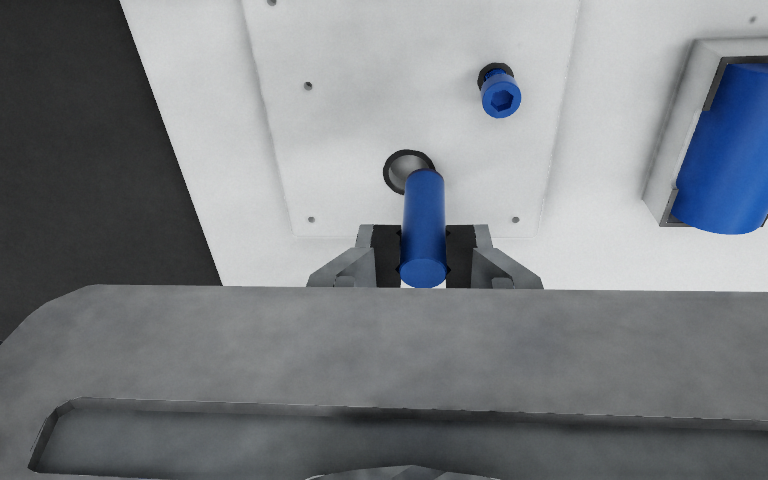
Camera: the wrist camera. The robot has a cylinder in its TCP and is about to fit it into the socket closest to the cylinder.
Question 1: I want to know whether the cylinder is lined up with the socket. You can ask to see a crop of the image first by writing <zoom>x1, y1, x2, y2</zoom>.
<zoom>320, 130, 490, 300</zoom>
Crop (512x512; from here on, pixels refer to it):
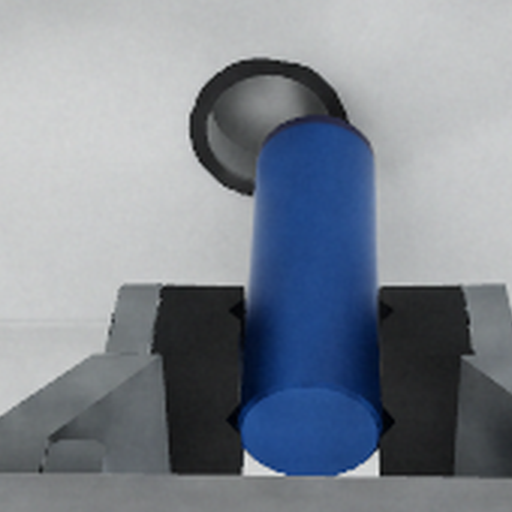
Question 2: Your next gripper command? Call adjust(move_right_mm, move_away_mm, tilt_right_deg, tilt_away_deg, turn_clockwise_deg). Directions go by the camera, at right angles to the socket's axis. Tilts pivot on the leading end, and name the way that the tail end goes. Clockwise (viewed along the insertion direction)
adjust(-6.6, -2.4, 0, -5, 0)
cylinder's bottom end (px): [315, 161]
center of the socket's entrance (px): [269, 131]
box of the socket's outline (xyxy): [206, 75, 331, 184]
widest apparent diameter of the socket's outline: 125 px
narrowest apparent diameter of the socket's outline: 108 px
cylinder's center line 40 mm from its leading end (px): [311, 368]
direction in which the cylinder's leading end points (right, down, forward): [0.08, -0.68, 0.73]
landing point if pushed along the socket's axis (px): [316, 148]
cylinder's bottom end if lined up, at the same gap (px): [268, 144]
